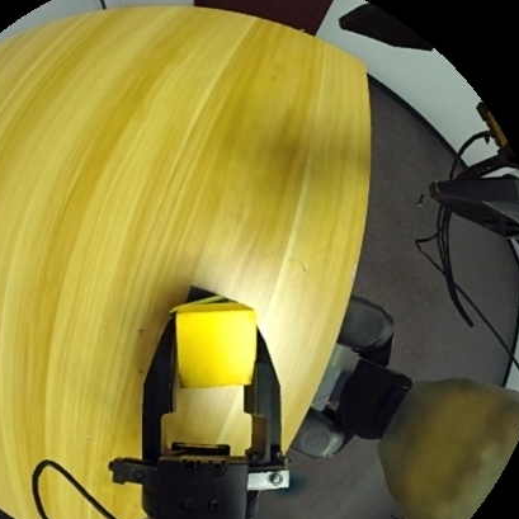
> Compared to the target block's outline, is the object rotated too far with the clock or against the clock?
with
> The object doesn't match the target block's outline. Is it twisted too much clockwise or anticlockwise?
clockwise
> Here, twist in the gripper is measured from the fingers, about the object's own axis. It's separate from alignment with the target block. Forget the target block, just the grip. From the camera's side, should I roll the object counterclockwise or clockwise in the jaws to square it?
clockwise
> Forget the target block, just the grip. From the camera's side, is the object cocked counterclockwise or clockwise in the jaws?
counterclockwise
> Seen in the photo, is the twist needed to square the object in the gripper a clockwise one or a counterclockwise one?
It's a clockwise twist.
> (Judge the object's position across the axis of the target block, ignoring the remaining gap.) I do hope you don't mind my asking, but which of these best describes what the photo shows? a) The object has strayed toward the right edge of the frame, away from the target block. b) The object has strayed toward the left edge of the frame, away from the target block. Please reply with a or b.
a
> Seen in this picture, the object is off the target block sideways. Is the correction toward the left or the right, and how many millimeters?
Toward the left, 4.2 mm
